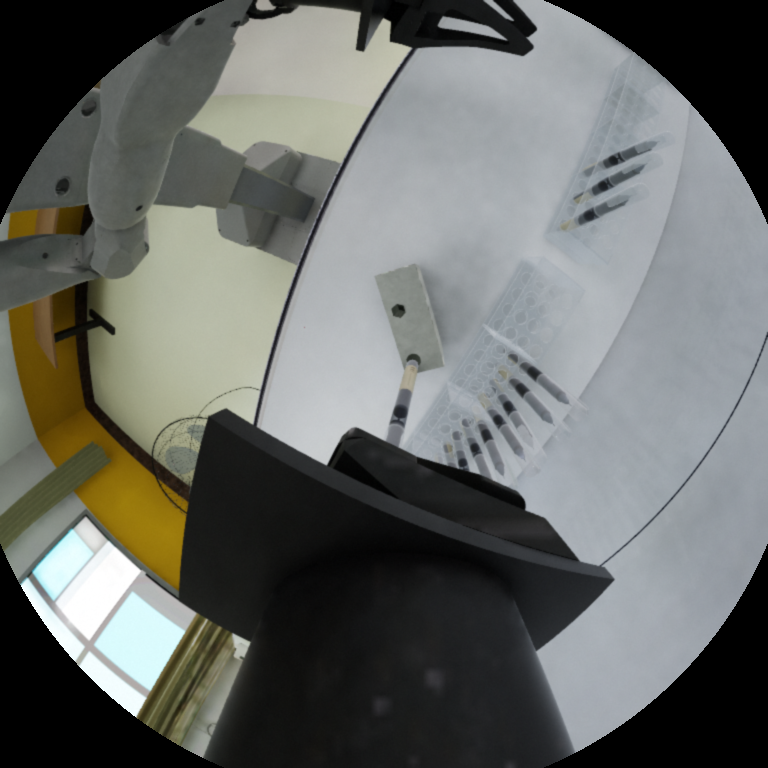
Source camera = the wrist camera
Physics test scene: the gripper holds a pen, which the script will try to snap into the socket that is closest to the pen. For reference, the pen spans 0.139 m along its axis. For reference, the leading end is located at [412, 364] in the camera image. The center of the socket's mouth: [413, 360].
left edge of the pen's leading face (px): [407, 362]
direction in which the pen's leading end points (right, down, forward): [0.20, -0.54, 0.82]
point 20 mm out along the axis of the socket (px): [411, 368]
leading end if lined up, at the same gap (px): [413, 361]
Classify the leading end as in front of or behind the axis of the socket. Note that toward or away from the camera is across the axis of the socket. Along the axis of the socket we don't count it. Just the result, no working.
behind
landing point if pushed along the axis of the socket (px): [412, 363]
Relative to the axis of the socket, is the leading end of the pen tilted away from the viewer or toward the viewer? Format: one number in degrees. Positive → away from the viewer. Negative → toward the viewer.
-11
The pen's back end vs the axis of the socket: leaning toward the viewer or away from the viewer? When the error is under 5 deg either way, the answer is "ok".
away
